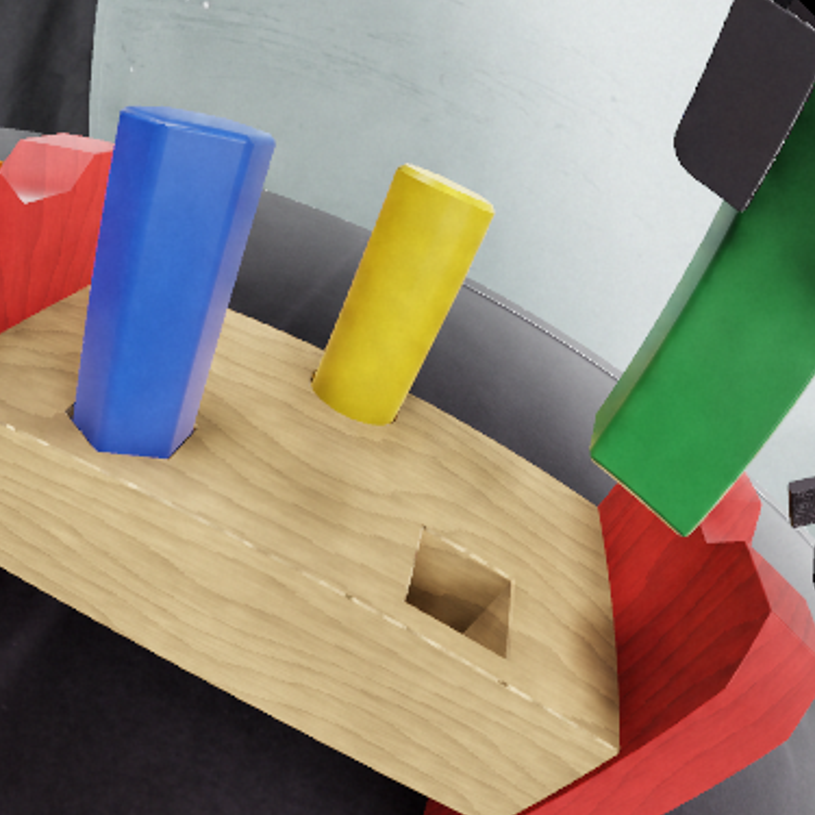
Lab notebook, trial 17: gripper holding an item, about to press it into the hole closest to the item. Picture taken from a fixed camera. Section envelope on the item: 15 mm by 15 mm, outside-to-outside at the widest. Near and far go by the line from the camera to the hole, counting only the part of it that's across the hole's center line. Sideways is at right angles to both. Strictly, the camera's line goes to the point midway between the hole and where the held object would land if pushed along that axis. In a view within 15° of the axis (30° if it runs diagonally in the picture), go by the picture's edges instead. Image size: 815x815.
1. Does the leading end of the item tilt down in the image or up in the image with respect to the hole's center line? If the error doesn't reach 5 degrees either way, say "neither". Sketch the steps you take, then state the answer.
Leading end at (637, 475)
20 mm back along its center line: (732, 341)
If it were straight, that would be at (734, 343)
The difference has a component of 2.0 px up in the image
At about 9.47 px/mm, that's 2.0 / 9.47 = 0.2 mm
Its back end leans asin(0.2 / 20) = 1° that way, so its leading end points down in the image
=> neither

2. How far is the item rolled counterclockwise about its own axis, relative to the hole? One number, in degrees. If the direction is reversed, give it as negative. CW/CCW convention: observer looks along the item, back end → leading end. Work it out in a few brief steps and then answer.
Across its leading end, its midline runs from (588, 436) to (681, 515)
Matched to the hole, that would run from (589, 442) to (680, 508)
So it's rolled about 13° clockwise
=> -13

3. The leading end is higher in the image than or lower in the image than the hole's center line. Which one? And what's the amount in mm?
7.4 mm lower

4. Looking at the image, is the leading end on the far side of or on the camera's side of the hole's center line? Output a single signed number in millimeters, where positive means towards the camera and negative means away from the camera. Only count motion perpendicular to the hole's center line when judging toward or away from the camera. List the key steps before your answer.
Leading end at (637, 475), hole at (464, 589)
Gap along the axis ≈ 25.2 mm
Pushed straight in, it lands at (522, 605)
Its miss has a component of 29.9 px away from the camera
Scale that way ≈ 4.12 px/mm
Offset = 29.9 / 4.12 = 7.3 mm
=> -7.3

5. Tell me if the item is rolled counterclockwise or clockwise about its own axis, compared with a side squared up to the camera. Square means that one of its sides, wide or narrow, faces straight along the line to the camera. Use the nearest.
counterclockwise

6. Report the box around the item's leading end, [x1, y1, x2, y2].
[583, 417, 684, 545]

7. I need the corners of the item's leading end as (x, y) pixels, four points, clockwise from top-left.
(592, 417), (679, 490), (684, 545), (583, 458)

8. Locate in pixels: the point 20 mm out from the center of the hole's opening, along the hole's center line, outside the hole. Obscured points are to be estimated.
(552, 480)
